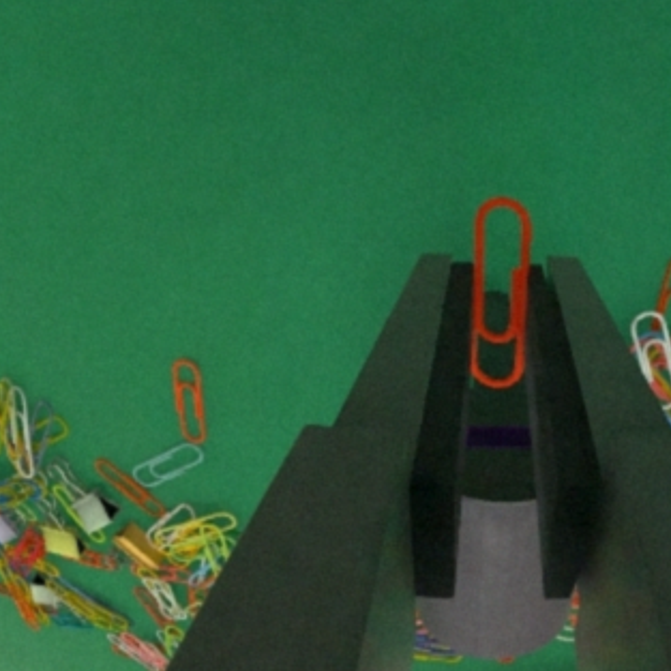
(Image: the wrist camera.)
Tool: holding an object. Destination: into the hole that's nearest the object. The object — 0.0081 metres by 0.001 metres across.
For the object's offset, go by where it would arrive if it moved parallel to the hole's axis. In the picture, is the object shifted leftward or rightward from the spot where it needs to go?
It's shifted leftward.
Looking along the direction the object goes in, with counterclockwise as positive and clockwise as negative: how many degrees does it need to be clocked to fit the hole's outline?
16°
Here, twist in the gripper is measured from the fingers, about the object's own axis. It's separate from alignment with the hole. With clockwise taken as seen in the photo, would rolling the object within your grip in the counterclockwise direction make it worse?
No
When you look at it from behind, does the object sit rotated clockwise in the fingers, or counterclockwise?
clockwise
